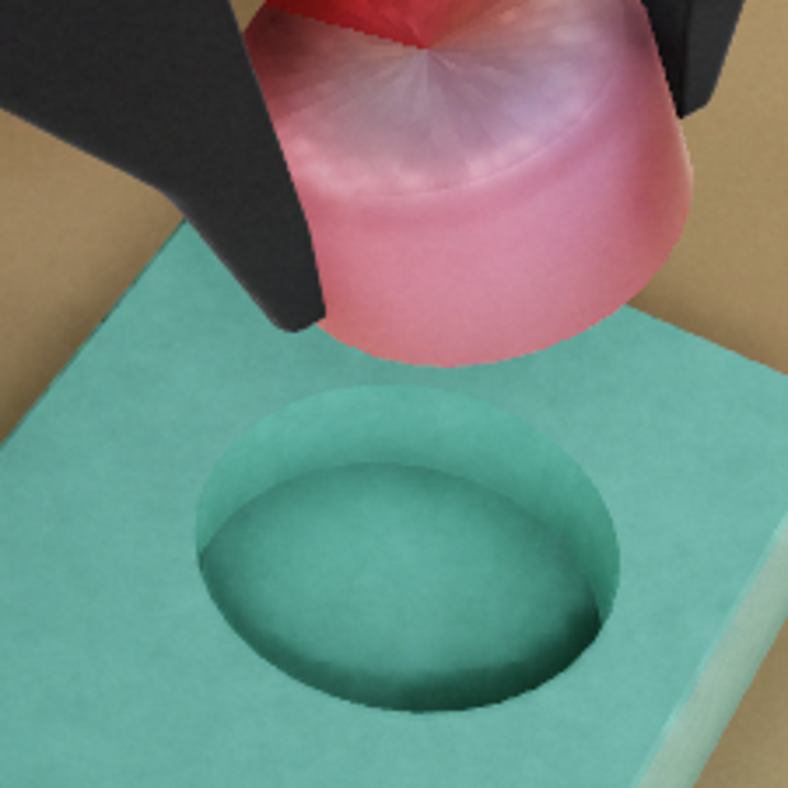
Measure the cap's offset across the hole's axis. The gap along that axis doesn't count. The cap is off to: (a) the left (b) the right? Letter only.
b
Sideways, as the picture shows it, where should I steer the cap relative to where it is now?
Further left
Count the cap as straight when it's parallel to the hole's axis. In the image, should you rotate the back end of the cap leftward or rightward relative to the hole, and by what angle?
Rightward, 20°
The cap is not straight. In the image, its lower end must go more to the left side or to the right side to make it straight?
left
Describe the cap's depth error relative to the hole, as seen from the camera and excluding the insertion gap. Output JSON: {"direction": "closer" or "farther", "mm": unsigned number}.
{"direction": "farther", "mm": 10.8}
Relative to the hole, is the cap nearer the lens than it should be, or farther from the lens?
Farther
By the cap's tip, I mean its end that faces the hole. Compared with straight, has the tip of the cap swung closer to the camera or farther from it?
farther
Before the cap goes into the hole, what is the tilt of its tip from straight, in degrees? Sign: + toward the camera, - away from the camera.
-3°
